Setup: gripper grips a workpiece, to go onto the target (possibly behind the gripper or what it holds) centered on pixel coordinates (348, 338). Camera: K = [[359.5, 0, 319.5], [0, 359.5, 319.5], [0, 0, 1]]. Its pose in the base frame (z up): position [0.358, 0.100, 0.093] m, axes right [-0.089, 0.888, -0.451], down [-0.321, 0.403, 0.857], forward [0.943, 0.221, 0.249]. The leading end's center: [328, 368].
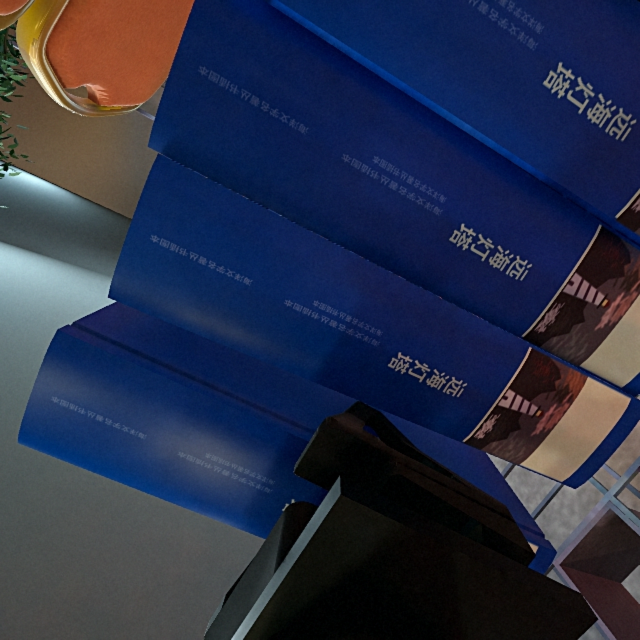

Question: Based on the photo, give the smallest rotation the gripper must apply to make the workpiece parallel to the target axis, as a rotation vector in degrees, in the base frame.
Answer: [-1, 0, 0]
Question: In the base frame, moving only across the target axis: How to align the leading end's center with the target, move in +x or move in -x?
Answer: +x
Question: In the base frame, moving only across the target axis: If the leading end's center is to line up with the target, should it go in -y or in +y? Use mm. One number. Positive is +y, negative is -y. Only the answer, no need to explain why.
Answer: 5.0
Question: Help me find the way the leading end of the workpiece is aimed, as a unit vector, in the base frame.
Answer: [-0.01, 0.03, -1.00]
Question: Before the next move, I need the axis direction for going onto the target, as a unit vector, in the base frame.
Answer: [0.00, 0.00, -1.00]
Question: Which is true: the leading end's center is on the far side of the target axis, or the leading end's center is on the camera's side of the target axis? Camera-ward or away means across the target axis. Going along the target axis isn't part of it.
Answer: camera's side
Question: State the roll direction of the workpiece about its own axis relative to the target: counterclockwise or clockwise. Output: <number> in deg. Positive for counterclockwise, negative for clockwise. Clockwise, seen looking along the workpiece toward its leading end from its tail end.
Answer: 4
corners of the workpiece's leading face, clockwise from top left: [56, 329], [197, 263], [436, 384], [557, 553]
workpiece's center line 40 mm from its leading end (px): [297, 422]
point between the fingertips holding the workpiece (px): [344, 449]
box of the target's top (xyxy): [105, 242, 576, 490]
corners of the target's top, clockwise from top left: [105, 298], [204, 242], [441, 353], [576, 490]
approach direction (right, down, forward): [0.45, -0.86, -0.25]
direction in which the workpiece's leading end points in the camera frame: [0.47, -0.84, -0.25]
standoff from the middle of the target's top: 18.4 mm
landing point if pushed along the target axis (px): [343, 342]
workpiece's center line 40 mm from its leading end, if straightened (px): [298, 423]
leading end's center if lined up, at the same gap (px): [334, 363]
